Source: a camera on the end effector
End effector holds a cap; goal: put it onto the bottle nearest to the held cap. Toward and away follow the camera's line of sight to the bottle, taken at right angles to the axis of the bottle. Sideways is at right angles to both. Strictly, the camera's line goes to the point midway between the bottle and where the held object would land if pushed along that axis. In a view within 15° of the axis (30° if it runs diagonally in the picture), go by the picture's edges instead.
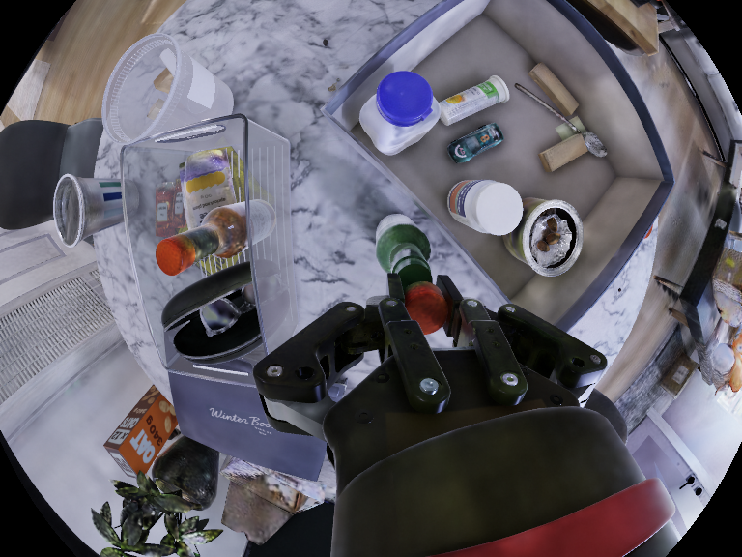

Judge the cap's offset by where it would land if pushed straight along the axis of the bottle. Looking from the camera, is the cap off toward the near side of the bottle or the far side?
Far side
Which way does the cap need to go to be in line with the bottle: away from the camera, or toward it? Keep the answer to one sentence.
It needs to go toward the camera.
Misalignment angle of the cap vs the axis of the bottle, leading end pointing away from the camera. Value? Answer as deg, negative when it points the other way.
-5
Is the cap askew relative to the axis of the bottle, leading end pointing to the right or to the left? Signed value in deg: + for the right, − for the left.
0
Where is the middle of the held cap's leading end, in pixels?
(420, 301)
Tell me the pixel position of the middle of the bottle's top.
(414, 282)
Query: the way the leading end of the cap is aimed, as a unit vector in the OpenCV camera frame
[-0.01, -0.40, 0.92]
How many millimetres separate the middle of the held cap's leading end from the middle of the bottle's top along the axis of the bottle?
10.8 mm
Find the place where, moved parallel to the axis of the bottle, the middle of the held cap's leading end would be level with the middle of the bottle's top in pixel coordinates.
(418, 294)
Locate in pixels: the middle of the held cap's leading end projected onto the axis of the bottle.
(416, 288)
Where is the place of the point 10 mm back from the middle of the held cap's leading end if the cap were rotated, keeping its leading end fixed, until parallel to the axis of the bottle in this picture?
(423, 309)
